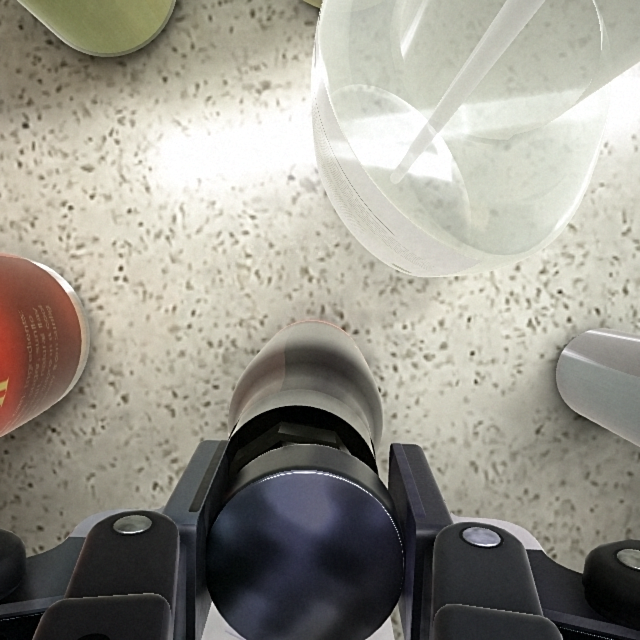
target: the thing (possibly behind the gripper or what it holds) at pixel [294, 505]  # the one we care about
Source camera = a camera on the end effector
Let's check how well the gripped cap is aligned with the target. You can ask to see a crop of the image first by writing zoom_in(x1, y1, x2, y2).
zoom_in(160, 360, 440, 640)
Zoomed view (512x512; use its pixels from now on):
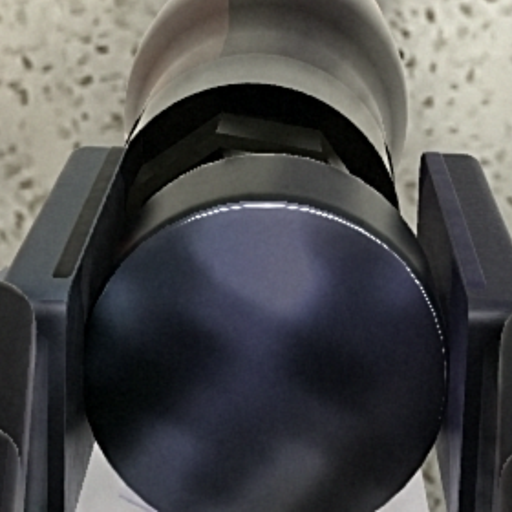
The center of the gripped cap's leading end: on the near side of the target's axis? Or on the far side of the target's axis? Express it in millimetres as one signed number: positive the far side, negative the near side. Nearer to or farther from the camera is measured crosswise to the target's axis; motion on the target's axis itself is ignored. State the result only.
3.3
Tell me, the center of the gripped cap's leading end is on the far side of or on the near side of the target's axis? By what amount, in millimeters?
far side, 3.3 mm
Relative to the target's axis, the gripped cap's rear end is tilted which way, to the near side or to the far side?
far side
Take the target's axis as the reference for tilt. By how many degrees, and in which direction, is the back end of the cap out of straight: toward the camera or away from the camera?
4°, away from the camera
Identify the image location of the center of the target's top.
(246, 265)
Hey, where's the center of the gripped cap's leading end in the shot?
(268, 311)
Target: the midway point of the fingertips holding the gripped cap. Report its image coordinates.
(272, 235)
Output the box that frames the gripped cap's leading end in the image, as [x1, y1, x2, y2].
[102, 150, 436, 467]
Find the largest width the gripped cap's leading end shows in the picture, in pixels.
335 px
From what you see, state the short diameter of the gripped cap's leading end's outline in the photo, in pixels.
315 px
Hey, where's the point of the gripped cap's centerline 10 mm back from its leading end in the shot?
(265, 364)
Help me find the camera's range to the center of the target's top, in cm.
12.0 cm
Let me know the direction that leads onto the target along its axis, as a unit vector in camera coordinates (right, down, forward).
[0.01, -0.07, 1.00]
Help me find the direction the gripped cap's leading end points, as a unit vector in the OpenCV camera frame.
[0.01, -0.13, 0.99]
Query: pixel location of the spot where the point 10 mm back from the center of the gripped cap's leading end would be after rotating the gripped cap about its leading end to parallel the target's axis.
(265, 357)
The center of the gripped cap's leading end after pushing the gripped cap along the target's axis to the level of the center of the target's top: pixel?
(269, 300)
